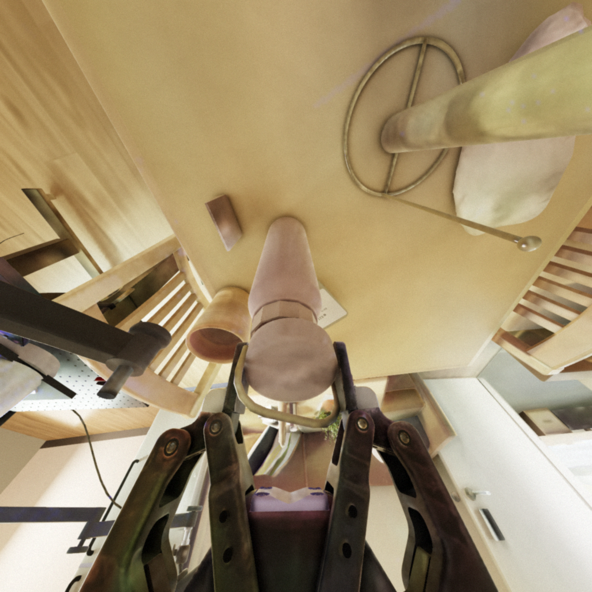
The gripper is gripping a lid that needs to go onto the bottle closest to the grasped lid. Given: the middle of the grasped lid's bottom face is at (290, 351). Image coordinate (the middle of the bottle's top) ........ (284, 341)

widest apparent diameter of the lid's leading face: 85 px
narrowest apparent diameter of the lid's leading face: 62 px
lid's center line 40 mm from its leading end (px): (290, 410)
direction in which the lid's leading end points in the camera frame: [-0.02, -0.47, 0.88]
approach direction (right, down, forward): [-0.03, -0.60, 0.80]
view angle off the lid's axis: 45°
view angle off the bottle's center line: 51°
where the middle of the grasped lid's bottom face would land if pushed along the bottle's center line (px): (290, 339)
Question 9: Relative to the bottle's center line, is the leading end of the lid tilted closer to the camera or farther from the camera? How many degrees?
farther, 9°
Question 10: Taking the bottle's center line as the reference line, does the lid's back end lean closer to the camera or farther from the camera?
closer
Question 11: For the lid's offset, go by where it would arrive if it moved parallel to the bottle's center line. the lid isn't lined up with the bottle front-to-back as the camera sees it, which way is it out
forward, toward the camera
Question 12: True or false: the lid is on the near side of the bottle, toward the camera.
True
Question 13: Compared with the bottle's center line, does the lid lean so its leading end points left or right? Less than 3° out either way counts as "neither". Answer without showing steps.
neither
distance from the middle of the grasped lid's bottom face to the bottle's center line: 5.4 mm
